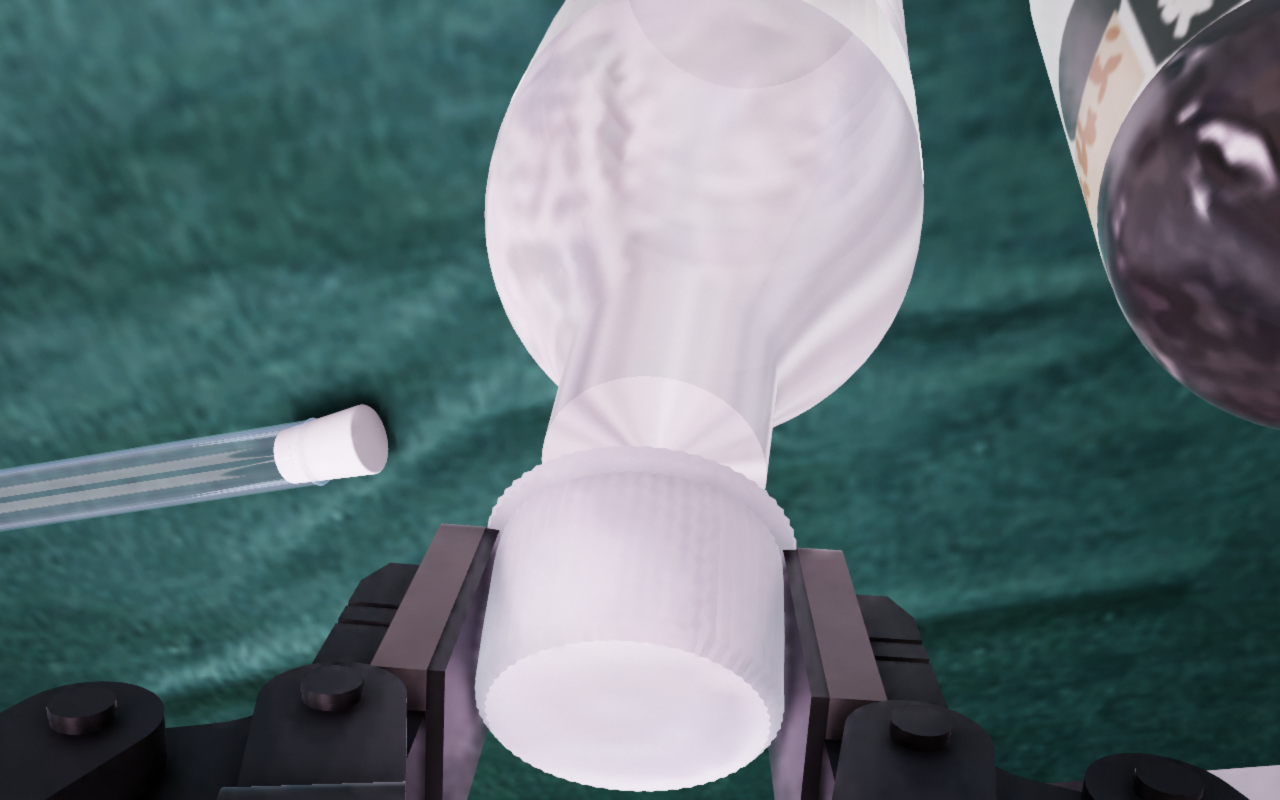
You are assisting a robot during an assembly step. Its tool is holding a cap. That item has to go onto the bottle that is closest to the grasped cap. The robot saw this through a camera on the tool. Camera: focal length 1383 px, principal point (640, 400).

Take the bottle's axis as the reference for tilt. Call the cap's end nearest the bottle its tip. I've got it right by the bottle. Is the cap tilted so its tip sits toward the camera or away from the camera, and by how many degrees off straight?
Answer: Tip toward the camera, 11°

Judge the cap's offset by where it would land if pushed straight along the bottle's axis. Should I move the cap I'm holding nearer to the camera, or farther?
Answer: I should move it nearer.

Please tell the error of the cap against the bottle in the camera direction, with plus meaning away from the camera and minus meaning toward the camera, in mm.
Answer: +5 mm

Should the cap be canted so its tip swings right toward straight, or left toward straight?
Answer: Right
